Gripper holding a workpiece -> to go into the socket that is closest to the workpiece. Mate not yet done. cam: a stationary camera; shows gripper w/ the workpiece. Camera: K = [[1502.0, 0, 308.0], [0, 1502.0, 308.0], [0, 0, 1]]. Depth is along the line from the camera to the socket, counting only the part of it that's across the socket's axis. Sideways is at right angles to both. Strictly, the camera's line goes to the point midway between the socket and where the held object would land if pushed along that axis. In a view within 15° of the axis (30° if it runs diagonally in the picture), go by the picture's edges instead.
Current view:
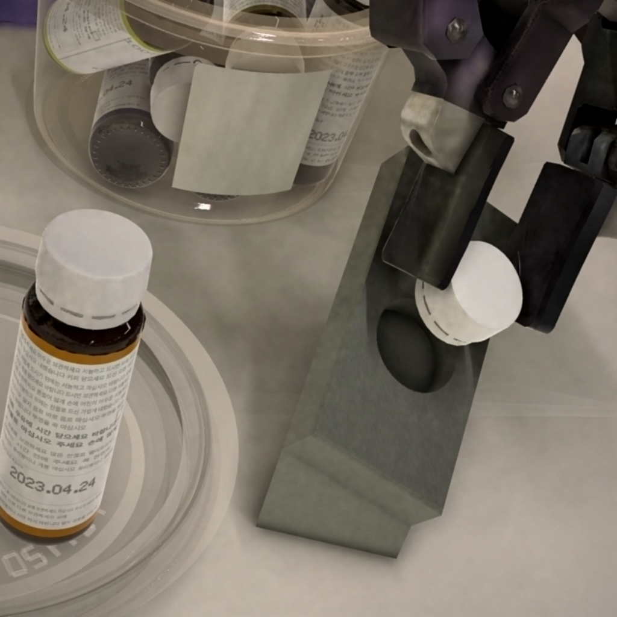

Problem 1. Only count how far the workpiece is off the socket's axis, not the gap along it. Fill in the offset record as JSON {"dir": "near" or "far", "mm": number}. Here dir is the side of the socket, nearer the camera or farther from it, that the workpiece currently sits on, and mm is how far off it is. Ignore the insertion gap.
{"dir": "far", "mm": 5.6}
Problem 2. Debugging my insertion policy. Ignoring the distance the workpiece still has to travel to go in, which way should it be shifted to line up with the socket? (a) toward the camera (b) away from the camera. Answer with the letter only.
a
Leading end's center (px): (450, 303)
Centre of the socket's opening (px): (416, 345)
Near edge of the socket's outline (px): (383, 362)
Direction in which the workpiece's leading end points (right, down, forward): [-0.55, 0.31, 0.77]
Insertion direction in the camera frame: [-0.55, 0.32, 0.77]
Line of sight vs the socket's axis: 42°
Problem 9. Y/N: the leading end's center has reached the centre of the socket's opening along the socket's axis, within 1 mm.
No
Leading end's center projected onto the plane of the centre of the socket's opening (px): (422, 317)
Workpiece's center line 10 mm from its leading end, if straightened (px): (477, 289)
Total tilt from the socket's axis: 0°
